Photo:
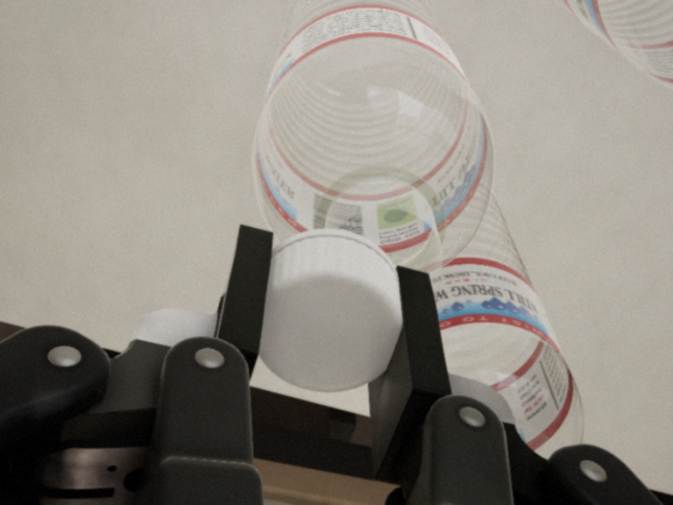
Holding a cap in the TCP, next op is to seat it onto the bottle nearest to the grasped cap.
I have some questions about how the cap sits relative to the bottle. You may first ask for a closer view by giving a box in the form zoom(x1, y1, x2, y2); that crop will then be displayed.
zoom(180, 60, 560, 440)
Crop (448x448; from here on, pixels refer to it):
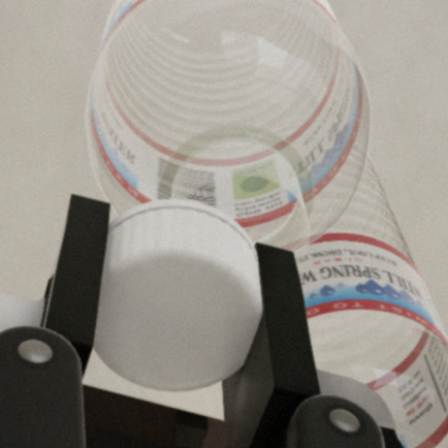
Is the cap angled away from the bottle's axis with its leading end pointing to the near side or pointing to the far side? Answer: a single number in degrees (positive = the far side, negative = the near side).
0
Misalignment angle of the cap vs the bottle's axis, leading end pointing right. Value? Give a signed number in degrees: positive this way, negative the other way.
0
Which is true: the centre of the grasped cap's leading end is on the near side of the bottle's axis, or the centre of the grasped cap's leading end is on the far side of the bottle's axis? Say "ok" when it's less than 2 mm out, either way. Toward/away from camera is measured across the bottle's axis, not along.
ok
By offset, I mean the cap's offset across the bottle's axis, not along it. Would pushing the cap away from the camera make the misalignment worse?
Yes
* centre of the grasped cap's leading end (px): (174, 272)
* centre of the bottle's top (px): (235, 199)
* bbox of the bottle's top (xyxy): [157, 127, 314, 265]
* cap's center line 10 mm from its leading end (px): (173, 307)
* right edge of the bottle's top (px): (314, 196)
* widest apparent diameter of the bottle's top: 157 px
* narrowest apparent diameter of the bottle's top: 136 px
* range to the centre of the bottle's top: 16.5 cm
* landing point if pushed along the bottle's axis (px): (176, 205)
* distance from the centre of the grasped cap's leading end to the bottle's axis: 11.4 mm
